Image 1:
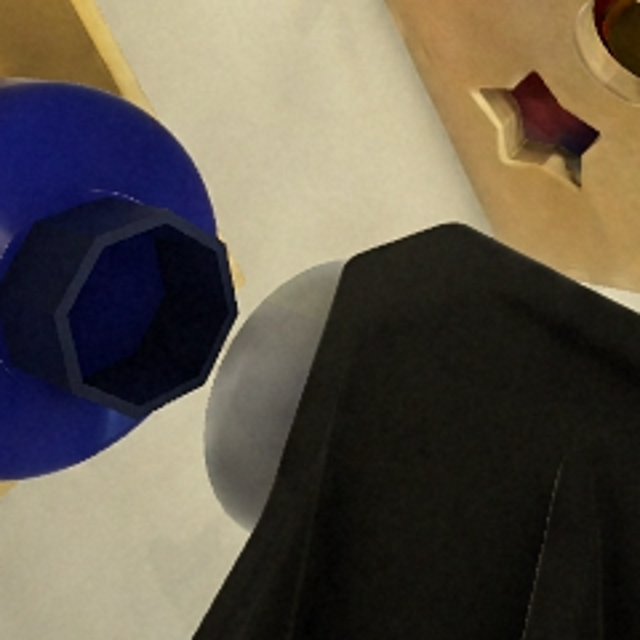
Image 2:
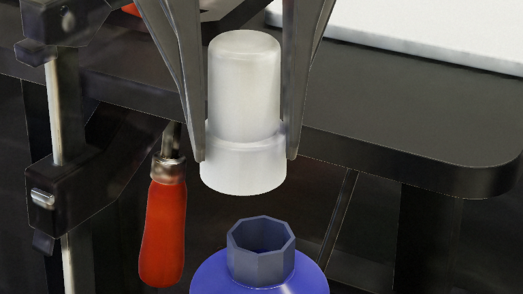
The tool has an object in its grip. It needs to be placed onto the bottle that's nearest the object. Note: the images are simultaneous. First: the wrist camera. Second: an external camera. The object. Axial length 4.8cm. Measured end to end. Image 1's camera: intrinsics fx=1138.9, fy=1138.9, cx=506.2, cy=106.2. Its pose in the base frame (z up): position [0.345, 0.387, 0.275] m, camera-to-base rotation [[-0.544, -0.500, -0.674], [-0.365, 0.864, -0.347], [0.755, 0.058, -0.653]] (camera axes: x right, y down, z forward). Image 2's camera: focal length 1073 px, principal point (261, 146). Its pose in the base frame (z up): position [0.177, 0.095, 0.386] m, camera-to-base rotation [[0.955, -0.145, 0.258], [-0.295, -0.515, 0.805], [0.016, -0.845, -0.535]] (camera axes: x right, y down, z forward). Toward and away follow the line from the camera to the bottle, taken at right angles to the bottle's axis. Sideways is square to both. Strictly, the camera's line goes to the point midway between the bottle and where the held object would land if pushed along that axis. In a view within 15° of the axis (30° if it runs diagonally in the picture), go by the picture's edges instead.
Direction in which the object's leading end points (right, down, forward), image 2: [-0.01, 0.88, 0.48]
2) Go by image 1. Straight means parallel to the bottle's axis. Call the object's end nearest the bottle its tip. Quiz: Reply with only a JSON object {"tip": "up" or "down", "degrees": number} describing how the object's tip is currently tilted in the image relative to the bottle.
{"tip": "up", "degrees": 3.6}
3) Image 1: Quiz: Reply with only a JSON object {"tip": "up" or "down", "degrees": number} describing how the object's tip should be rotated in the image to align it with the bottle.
{"tip": "down", "degrees": 3.6}
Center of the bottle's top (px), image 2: (260, 235)
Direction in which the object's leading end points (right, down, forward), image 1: [-0.72, -0.11, 0.68]
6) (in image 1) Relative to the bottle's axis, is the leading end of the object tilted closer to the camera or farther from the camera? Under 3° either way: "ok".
ok
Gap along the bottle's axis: 25.3 mm
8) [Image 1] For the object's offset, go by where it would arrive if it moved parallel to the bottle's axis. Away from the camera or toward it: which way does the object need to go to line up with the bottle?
toward
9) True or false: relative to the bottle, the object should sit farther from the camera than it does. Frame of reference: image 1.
False
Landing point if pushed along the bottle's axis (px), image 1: (184, 349)
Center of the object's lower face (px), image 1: (325, 398)
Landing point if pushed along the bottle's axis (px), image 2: (242, 234)
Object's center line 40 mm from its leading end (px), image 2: (243, 64)
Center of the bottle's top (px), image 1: (153, 314)
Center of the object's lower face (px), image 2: (243, 174)
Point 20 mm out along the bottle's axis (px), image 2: (261, 187)
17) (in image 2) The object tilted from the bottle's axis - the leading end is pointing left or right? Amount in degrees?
Right, 0.5°
